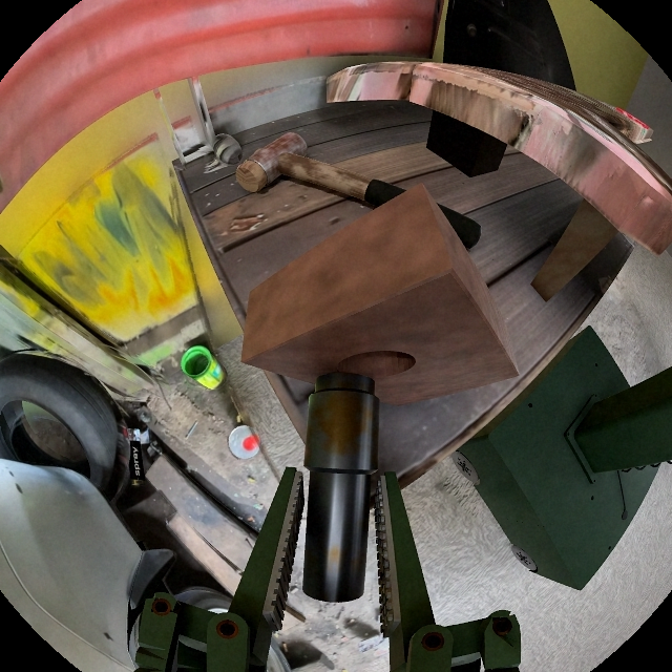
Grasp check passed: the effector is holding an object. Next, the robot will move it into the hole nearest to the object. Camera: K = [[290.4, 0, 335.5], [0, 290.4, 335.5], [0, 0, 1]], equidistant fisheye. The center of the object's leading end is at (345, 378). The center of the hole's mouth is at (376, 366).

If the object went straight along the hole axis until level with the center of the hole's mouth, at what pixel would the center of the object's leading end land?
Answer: (345, 373)
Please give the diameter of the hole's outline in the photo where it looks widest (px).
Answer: 79 px
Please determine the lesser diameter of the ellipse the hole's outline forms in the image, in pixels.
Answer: 26 px
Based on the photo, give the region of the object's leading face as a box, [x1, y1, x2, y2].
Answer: [317, 369, 373, 386]
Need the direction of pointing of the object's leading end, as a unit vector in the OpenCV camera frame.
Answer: [0.06, -0.90, 0.44]
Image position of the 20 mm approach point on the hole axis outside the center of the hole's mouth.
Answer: (379, 407)
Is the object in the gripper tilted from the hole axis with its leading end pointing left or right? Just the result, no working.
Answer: right
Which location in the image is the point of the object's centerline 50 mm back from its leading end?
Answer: (340, 481)
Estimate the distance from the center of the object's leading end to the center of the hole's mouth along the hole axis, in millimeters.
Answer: 2.6 mm
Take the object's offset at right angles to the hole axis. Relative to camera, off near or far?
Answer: Far
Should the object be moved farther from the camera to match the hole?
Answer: No
